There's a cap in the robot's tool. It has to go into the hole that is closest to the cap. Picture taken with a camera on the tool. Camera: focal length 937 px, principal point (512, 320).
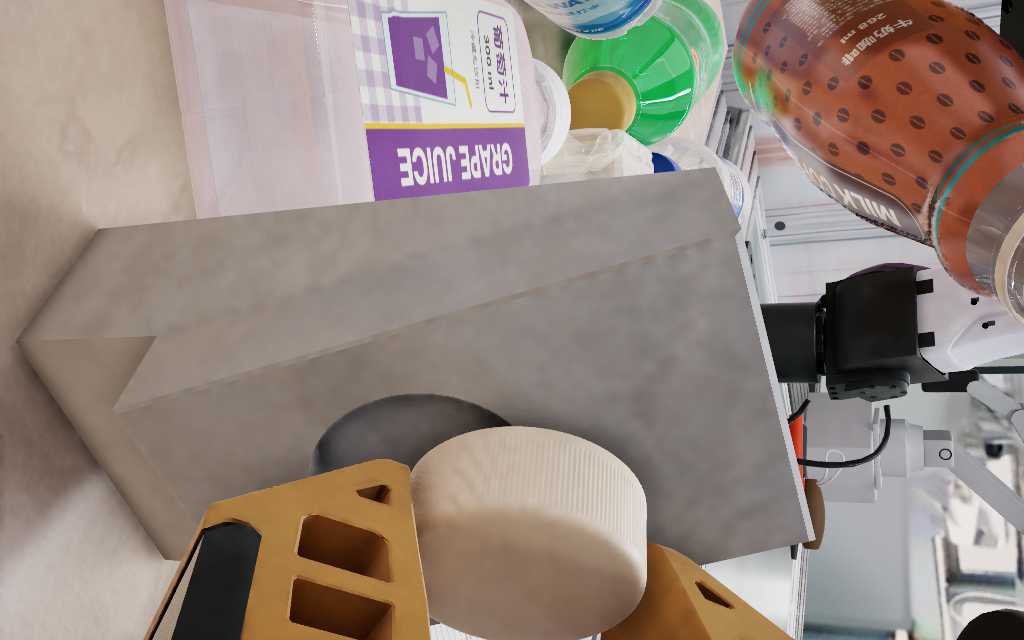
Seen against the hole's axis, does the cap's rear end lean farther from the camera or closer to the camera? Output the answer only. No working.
Farther
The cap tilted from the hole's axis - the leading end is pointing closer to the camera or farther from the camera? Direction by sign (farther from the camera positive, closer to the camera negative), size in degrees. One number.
-10.5
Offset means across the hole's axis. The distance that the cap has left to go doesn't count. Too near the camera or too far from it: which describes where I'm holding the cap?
Too near the camera.
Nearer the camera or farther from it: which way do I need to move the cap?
Farther from it.
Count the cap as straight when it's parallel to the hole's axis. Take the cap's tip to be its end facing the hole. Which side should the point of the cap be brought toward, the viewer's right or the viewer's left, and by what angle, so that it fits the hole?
The viewer's left, 3.0°
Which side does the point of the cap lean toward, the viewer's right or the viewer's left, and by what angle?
The viewer's right, 3.0°
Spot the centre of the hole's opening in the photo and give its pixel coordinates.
(426, 488)
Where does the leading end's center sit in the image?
(525, 504)
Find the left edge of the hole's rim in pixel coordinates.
(308, 480)
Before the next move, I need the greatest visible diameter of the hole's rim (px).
236 px
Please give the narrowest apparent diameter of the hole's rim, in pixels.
176 px
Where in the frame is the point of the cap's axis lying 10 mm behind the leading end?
(520, 562)
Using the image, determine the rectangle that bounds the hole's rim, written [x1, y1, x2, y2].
[308, 394, 544, 570]
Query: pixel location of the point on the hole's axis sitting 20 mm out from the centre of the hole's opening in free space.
(413, 588)
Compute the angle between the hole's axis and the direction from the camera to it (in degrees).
42.9°
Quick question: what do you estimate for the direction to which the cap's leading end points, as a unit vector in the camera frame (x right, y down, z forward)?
[0.08, -0.68, 0.73]
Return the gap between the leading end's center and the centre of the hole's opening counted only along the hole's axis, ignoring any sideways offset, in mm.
4.5 mm
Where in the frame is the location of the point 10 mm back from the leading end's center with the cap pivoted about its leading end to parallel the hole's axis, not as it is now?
(525, 554)
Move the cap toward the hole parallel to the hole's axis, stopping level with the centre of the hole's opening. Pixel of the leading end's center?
(525, 484)
